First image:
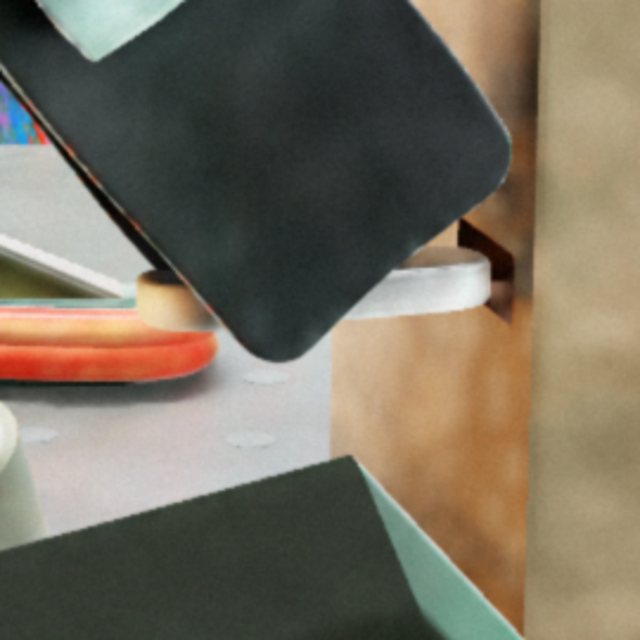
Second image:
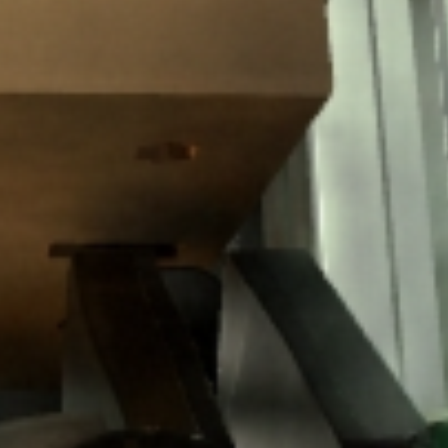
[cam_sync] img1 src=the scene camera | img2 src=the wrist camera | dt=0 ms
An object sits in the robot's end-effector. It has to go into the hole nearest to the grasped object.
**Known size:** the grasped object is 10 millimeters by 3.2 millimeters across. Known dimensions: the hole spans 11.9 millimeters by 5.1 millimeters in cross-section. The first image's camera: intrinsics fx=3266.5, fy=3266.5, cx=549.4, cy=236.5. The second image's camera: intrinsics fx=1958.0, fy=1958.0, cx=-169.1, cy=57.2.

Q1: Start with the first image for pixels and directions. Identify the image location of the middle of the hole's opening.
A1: [484, 269]
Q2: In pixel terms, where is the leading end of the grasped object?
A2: [482, 273]
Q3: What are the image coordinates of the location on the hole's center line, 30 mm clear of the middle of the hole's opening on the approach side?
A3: [63, 299]
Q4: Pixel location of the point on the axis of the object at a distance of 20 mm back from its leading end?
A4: [198, 297]
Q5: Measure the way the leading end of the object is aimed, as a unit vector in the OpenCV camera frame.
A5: [0.94, -0.08, 0.34]
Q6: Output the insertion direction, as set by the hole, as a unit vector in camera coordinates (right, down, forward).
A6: [0.94, -0.06, 0.34]
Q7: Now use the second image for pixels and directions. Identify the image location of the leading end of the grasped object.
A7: [174, 268]
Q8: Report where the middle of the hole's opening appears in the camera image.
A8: [114, 250]
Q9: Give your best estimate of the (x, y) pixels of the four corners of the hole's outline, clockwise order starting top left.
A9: [52, 242], [185, 243], [175, 259], [45, 258]
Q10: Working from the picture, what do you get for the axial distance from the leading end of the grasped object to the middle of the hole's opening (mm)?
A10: 2.0 mm
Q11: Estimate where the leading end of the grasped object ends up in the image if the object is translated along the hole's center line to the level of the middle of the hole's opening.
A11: [173, 247]
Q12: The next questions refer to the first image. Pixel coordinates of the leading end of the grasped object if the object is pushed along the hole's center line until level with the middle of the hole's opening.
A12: [509, 271]
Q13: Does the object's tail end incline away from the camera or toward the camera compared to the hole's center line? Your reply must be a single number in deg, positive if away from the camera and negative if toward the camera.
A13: 0
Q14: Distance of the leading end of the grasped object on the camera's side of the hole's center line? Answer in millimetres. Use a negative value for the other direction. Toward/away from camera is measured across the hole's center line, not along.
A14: 5.2
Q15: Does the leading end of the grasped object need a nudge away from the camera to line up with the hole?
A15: yes
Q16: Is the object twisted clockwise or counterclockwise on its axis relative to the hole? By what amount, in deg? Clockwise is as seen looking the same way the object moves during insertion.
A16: counterclockwise, 7°
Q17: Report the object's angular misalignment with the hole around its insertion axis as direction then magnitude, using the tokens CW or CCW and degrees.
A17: CCW 7
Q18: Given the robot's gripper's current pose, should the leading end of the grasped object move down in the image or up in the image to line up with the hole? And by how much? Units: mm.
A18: up, 0.3 mm
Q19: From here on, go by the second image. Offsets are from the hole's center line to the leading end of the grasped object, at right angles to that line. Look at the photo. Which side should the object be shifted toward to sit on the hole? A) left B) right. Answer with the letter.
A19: A
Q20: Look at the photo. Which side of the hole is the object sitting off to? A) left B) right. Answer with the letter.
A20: B
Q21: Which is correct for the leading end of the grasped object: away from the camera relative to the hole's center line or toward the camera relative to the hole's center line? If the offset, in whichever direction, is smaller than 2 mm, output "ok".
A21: ok
